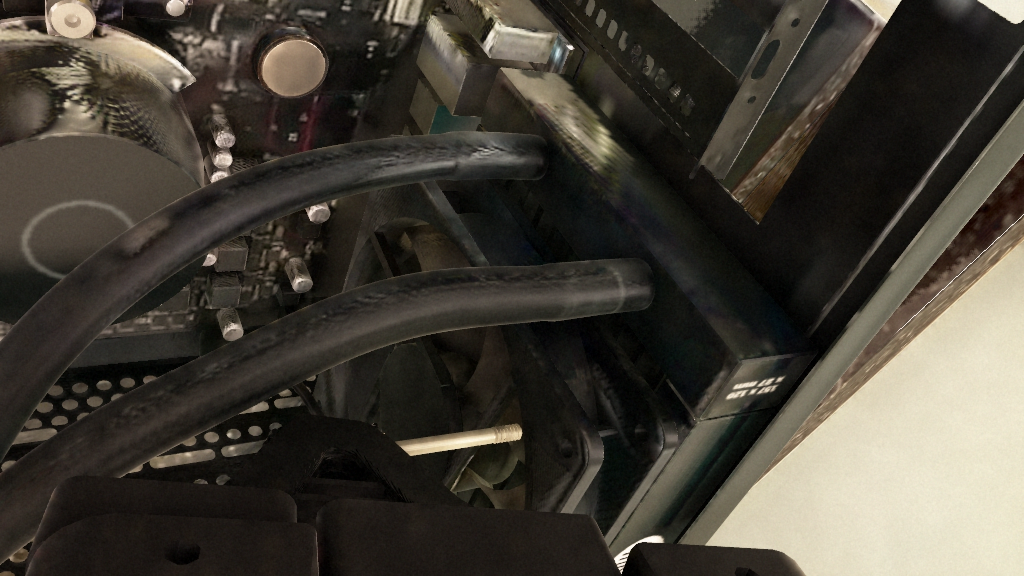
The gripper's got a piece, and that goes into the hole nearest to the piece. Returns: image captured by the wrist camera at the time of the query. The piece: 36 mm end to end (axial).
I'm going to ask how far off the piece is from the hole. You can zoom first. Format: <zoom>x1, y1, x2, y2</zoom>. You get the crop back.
<zoom>370, 320, 620, 570</zoom>
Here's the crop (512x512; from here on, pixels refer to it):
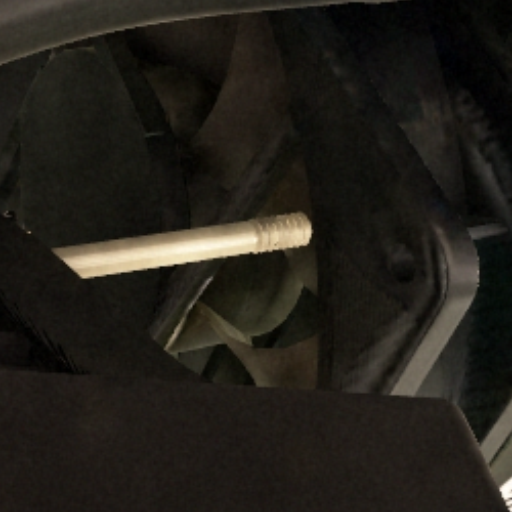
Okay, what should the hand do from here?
Shift the piece 5 mm toward the bottom of the picture and 3 mm to the near side. Then slide it straight in.
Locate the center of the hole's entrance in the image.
(402, 263)
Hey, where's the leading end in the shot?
(305, 228)
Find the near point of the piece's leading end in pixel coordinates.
(314, 226)
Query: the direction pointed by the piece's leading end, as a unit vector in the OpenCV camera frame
[0.86, -0.04, 0.51]
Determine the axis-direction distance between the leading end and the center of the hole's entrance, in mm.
9 mm
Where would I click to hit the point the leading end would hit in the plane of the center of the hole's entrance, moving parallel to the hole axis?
(378, 215)
